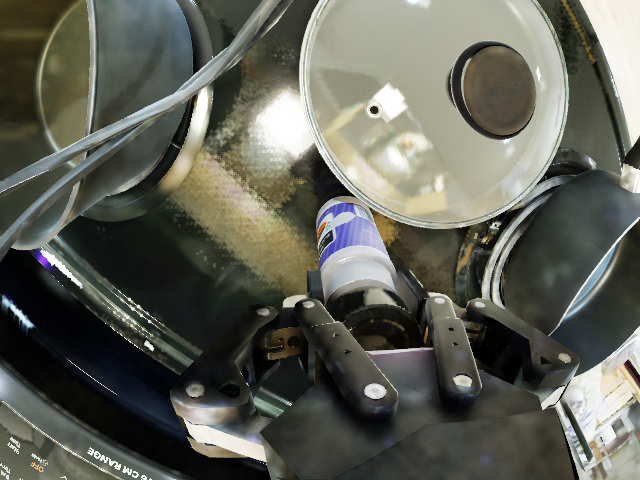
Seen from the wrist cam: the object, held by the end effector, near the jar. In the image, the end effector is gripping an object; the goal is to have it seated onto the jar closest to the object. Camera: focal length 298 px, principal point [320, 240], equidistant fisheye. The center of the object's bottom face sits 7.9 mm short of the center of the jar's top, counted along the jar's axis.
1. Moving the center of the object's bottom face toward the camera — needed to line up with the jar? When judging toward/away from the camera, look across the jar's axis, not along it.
Yes
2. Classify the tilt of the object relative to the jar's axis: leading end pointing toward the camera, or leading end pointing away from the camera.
Away
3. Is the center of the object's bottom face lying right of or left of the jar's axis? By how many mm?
0.4 mm right
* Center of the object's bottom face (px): [366, 326]
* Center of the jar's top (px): [362, 309]
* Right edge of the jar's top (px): [399, 301]
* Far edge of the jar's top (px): [367, 334]
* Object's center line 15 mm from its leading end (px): [372, 342]
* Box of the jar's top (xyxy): [325, 279, 399, 335]
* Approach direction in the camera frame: [-0.01, -0.48, 0.88]
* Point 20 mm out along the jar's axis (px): [367, 338]
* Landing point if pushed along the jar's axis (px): [364, 315]
